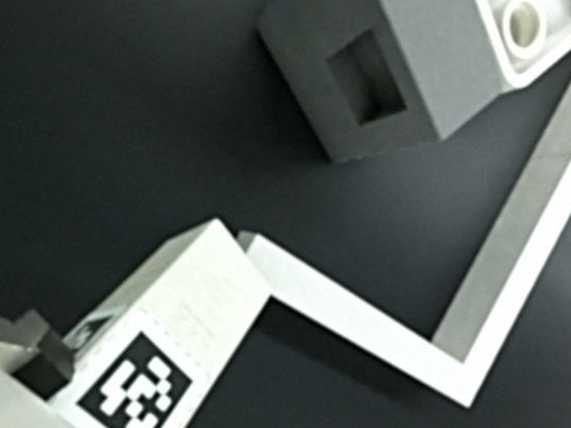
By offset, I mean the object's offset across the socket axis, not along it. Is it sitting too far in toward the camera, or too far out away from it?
Too far in toward the camera
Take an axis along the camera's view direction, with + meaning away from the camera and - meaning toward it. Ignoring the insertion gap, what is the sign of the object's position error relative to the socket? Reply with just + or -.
-
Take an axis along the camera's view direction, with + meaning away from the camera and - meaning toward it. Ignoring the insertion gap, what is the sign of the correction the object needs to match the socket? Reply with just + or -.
+
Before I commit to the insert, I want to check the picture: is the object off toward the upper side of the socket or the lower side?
It's off toward the lower side in the picture.
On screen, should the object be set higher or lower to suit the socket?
higher
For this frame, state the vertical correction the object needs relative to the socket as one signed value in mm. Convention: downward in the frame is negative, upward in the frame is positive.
+20.6 mm
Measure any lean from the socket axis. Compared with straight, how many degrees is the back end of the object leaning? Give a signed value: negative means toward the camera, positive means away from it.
-31°
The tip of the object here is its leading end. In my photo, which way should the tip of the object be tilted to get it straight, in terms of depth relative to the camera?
Toward the camera
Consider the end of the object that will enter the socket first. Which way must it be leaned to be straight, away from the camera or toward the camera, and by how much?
Toward the camera, 31°
